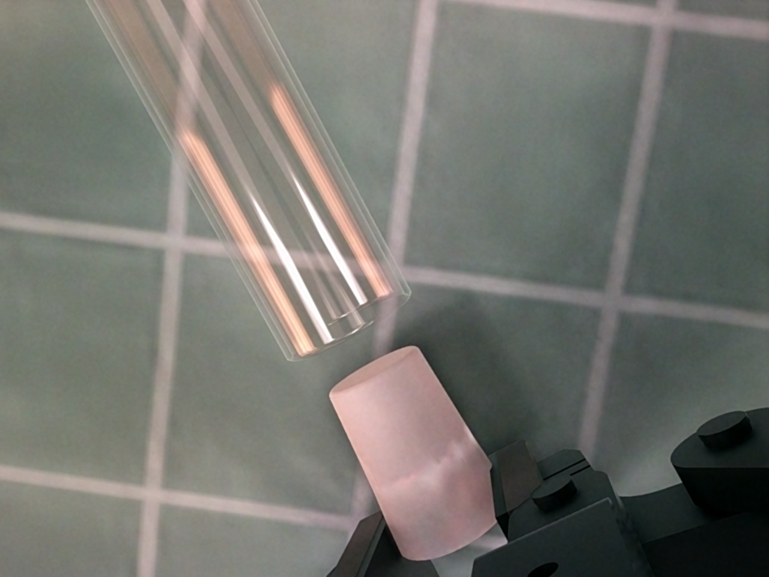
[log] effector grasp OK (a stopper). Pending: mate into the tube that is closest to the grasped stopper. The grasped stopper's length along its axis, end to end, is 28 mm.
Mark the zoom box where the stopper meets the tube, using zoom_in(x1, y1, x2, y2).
zoom_in(240, 227, 590, 577)
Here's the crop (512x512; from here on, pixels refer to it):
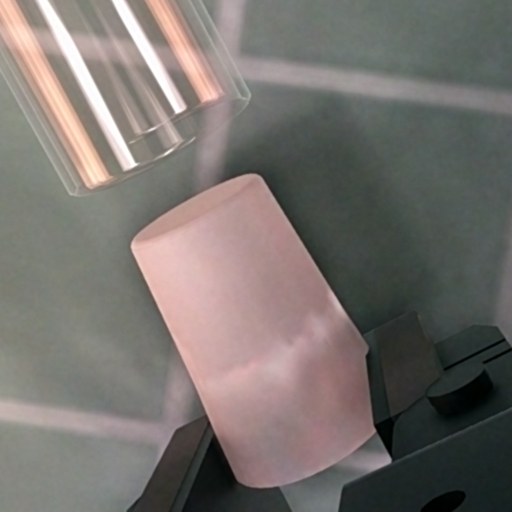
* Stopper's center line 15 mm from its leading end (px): (259, 328)

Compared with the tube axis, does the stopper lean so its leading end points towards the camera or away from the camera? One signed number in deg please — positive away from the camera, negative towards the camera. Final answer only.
4

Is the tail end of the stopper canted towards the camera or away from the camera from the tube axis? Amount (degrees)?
Towards, 4°
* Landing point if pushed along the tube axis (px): (152, 132)
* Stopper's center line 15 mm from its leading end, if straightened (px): (258, 325)
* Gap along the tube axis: 9.1 mm
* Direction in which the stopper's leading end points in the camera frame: [-0.47, -0.88, -0.05]
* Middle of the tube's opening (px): (160, 144)
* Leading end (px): (193, 206)
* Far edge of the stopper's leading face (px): (188, 198)
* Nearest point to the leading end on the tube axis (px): (205, 226)

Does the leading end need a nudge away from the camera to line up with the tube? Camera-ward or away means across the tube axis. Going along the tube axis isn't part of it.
No

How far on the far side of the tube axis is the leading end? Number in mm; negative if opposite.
10.4
